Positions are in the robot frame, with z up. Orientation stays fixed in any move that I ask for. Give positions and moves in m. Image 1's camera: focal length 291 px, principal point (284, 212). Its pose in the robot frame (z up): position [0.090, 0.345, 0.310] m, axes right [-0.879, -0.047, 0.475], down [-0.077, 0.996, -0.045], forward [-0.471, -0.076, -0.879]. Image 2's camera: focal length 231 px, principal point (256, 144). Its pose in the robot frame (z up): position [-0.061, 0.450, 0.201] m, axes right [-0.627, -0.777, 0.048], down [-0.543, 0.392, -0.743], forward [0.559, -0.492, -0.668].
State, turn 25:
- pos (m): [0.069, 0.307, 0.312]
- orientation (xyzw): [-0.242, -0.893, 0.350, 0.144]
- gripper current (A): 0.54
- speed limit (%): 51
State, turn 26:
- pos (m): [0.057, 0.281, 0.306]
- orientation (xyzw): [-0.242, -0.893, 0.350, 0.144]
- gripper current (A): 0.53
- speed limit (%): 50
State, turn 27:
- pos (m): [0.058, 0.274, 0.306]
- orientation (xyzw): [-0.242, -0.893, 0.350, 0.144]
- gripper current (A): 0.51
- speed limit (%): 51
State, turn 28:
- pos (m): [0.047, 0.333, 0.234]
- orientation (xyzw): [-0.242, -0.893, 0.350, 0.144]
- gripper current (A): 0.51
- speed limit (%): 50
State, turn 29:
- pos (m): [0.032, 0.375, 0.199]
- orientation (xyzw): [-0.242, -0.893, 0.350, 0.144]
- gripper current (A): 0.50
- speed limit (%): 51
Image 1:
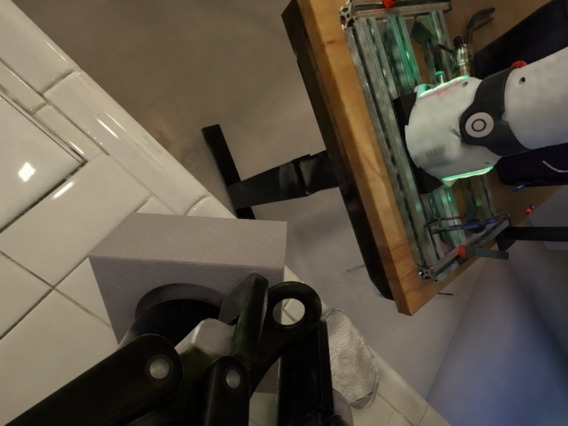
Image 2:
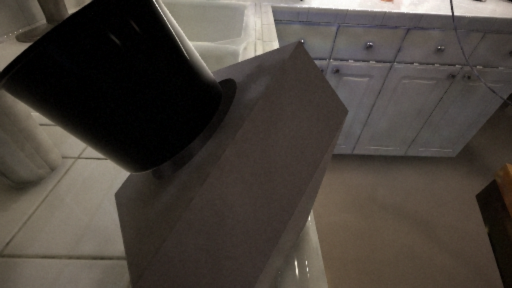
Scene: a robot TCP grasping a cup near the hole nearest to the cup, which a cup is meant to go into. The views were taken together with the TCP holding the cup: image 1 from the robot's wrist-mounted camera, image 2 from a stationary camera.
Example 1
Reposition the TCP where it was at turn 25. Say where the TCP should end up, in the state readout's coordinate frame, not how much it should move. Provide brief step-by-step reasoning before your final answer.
Now at [0.032, 0.375, 0.199]
Move by [0.037, -0.068, 0.113]
x: 0.032 + 0.037 = 0.069
y: 0.375 - 0.068 = 0.307
z: 0.199 + 0.113 = 0.312
Answer: [0.069, 0.307, 0.312]
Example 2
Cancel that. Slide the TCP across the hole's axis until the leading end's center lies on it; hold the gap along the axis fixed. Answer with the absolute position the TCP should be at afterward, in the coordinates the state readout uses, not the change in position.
[0.032, 0.370, 0.203]
